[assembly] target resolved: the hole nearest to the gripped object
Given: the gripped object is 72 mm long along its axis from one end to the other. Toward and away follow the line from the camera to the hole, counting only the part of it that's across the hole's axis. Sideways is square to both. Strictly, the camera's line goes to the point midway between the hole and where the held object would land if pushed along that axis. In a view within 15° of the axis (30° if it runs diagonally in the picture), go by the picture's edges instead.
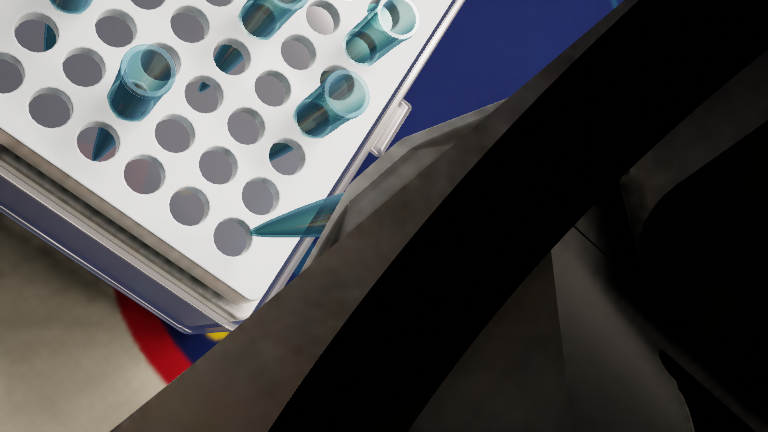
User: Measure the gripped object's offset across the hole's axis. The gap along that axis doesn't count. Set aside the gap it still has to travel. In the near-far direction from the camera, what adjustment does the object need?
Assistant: Move it nearer the camera.
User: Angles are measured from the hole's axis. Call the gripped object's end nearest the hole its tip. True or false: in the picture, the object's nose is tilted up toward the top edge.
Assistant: True
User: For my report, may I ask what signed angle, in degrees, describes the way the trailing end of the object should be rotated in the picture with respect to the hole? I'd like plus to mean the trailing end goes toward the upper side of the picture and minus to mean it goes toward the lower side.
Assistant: +6°
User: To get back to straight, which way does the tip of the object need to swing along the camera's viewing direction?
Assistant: Away from the camera
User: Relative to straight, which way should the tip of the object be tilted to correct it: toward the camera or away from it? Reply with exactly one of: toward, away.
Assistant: away
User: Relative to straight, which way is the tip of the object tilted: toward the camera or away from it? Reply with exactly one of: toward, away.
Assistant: toward
